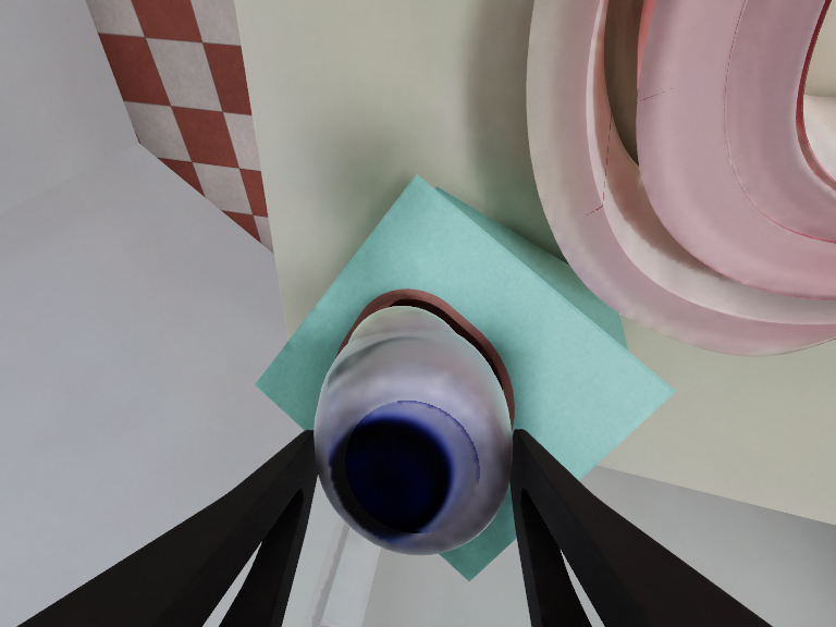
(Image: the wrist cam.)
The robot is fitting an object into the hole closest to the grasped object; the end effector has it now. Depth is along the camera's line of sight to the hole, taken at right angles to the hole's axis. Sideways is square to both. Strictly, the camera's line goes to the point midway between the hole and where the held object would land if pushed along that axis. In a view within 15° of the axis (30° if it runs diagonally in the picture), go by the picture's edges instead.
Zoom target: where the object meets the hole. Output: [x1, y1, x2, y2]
[250, 280, 560, 590]
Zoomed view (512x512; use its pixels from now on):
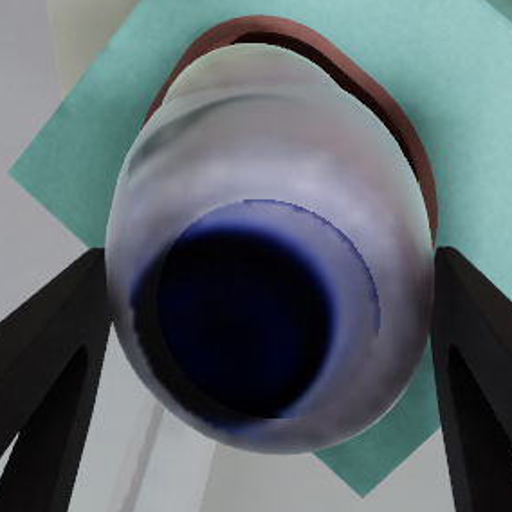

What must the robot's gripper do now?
Tilt the object's rear end 9° left and 5° to the far side, pivoting on its leading end. Then slide it straight in.

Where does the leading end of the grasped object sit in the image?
(273, 205)

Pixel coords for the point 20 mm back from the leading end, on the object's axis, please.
(272, 243)

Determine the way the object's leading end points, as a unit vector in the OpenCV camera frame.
[0.01, -0.11, 0.99]

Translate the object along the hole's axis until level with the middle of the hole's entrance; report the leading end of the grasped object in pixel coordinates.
(284, 186)

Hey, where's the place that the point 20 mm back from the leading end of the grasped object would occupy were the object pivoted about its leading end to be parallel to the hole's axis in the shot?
(252, 243)
